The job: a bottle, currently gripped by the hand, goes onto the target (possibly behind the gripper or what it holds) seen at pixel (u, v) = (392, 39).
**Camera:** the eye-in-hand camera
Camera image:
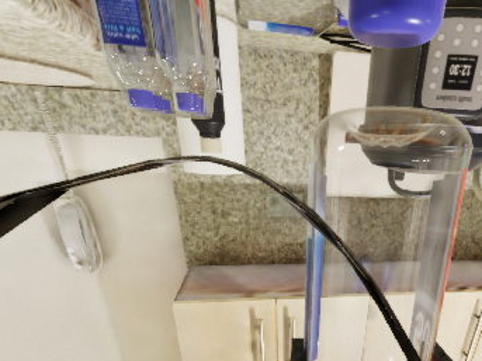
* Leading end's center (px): (388, 123)
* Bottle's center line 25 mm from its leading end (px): (381, 190)
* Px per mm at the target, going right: 3.0
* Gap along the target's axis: 22.9 mm
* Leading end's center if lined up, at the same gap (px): (382, 120)
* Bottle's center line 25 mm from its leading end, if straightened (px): (380, 190)
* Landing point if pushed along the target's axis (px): (397, 50)

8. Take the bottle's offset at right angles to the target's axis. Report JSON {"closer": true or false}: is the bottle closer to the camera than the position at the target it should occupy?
{"closer": false}

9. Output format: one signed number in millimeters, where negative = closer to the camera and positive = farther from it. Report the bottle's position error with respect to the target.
13.2

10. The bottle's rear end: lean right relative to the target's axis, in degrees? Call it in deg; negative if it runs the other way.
+1

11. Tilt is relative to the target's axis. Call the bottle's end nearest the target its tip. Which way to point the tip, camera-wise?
Toward the camera.

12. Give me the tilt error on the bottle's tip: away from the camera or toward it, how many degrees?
Away from the camera, 10°
